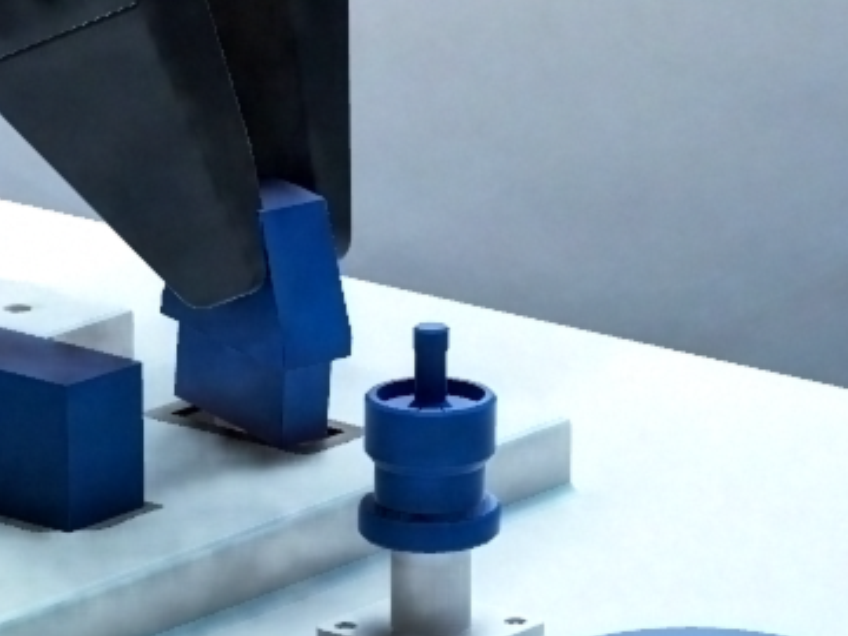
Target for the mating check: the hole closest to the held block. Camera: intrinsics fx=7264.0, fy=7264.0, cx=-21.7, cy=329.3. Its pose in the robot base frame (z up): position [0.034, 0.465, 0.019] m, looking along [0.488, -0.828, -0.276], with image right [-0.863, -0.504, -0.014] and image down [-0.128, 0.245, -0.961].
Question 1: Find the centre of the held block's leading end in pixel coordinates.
(249, 416)
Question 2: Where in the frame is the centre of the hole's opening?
(257, 422)
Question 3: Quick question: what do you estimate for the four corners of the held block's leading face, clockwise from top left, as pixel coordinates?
(173, 395), (220, 384), (327, 437), (279, 449)
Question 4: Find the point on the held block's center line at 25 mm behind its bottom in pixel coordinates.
(263, 200)
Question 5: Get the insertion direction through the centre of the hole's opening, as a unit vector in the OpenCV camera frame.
[0.01, 0.96, 0.28]
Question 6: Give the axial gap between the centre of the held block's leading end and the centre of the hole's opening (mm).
1.4 mm
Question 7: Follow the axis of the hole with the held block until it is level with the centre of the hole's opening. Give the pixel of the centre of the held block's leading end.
(249, 428)
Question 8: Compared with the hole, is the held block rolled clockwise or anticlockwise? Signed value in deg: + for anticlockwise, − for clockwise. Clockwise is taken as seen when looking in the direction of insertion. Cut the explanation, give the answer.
-10.6
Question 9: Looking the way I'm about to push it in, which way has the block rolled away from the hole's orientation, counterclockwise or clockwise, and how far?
Clockwise, 10.6°.
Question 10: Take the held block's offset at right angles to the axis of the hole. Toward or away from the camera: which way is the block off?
Toward the camera
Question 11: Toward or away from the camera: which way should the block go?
Away from the camera
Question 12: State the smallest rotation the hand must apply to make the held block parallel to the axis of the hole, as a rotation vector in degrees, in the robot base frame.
[2, 5, 0]
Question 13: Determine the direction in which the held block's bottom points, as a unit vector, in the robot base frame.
[0.09, -0.04, -1.00]
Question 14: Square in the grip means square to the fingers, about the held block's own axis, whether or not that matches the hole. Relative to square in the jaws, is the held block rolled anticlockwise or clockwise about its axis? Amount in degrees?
Clockwise, 11.0°
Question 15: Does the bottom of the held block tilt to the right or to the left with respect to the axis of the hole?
Left
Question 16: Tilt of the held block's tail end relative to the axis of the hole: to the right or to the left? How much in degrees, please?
Right, 3.5°
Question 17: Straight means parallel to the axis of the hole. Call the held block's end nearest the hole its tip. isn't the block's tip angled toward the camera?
no
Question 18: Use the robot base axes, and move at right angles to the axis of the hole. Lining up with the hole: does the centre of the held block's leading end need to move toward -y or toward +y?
-y
